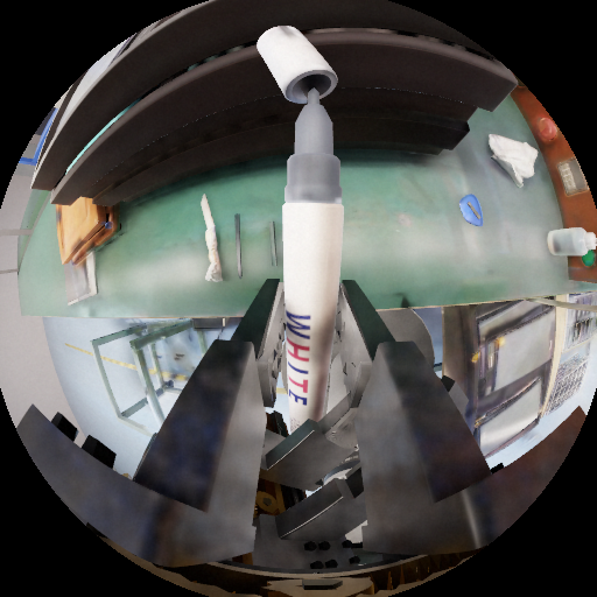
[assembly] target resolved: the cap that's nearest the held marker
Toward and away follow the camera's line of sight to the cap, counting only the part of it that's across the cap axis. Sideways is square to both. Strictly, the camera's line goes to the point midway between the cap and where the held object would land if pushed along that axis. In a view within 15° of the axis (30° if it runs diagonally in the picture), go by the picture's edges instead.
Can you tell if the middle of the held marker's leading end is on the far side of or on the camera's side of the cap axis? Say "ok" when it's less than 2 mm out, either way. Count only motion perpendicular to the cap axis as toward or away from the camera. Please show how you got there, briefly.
Leading end at [313, 88], cap at [311, 87]
Gap along the axis ≈ 0.3 mm
Pushed straight in, it lands at [313, 87]
Its miss has a component of 0.7 px away from the camera
Scale that way ≈ 2.11 px/mm
Offset = 0.7 / 2.11 = 0.3 mm
So: ok

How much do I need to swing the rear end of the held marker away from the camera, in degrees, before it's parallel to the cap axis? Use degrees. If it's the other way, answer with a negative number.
-6

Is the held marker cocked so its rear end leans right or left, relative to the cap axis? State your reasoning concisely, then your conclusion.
Leading end at [313, 88]
50 mm back along its center line: [312, 259]
If it were straight, that would be at [388, 257]
The difference has a component of 76.9 px left
At about 3.78 px/mm, that's 76.9 / 3.78 = 20.3 mm
Its rear end leans asin(20.3 / 50) = 24° that way, so its leading end points right
So: Left

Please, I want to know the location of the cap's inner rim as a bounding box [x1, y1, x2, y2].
[291, 73, 331, 99]

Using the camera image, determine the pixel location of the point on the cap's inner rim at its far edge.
[317, 97]

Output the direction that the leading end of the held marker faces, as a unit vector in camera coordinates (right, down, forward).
[0.00, -0.89, -0.45]

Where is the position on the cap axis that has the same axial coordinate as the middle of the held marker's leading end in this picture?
[312, 88]
